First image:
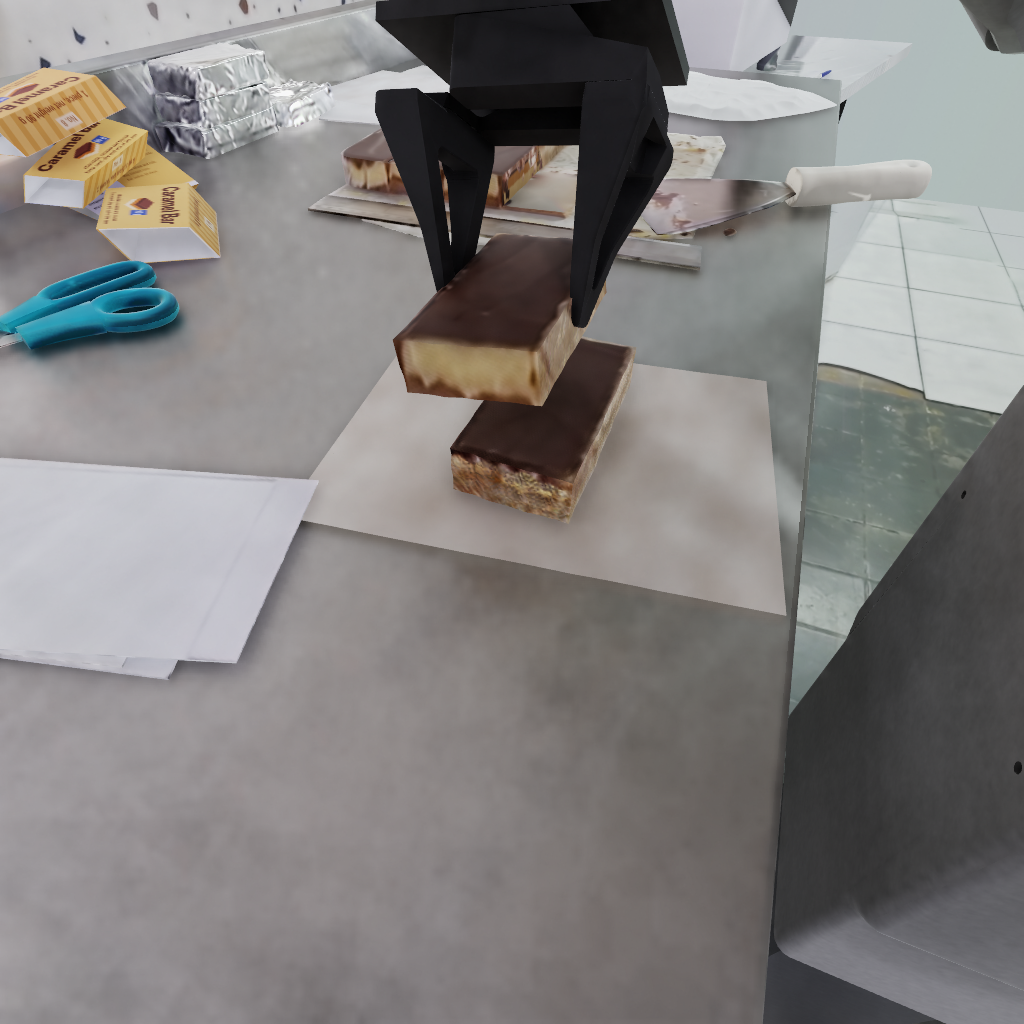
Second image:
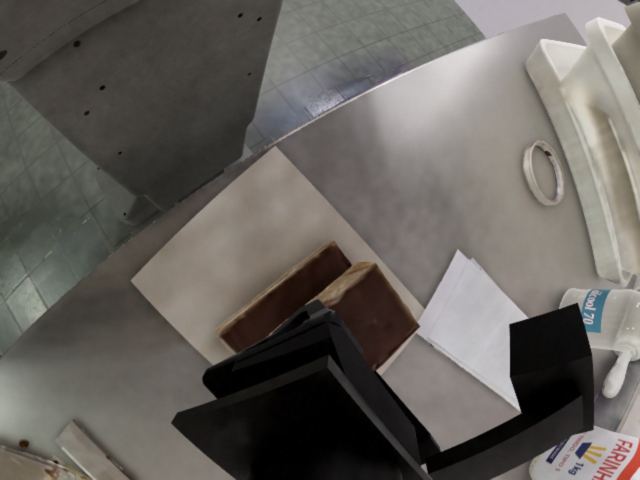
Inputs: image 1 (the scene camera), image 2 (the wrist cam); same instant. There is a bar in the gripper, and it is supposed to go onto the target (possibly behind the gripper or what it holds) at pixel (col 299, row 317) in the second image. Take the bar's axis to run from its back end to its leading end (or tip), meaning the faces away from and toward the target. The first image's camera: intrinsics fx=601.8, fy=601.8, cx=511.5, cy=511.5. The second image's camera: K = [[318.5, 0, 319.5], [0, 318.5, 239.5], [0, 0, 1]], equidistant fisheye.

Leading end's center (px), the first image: [516, 336]
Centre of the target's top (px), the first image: [551, 390]
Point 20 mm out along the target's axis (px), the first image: [553, 352]
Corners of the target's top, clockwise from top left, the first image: [537, 325], [635, 345], [569, 480], [447, 447]
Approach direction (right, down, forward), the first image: [-0.01, 0.70, 0.72]
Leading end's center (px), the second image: [328, 338]
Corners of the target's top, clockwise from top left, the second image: [214, 335], [336, 241], [376, 298], [262, 391]
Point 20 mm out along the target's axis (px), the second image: [306, 321]
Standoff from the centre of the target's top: 27 mm
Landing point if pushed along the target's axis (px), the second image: [317, 330]
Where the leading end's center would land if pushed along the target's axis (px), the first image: [515, 388]

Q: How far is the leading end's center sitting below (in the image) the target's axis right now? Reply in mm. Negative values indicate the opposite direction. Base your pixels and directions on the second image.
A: +10

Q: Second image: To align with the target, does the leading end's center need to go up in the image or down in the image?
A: Up

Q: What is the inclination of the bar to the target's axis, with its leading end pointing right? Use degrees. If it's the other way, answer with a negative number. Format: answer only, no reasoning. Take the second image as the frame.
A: -6

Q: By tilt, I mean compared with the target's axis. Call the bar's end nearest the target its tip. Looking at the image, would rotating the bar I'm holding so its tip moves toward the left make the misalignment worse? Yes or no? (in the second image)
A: Yes

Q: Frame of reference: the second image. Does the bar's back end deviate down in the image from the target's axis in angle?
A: Yes

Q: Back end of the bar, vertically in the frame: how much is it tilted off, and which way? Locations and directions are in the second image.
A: 4°, down

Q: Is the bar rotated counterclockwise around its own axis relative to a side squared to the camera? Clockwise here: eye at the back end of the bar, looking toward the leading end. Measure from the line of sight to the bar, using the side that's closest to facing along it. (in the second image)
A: No

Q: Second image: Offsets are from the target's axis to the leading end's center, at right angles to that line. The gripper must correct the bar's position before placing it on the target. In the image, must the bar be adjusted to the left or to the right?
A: To the left

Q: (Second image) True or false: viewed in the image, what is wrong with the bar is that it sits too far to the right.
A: True

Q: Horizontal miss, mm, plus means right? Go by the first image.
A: -17 mm

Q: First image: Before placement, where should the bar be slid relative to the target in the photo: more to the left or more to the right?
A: It should be slid more to the right.
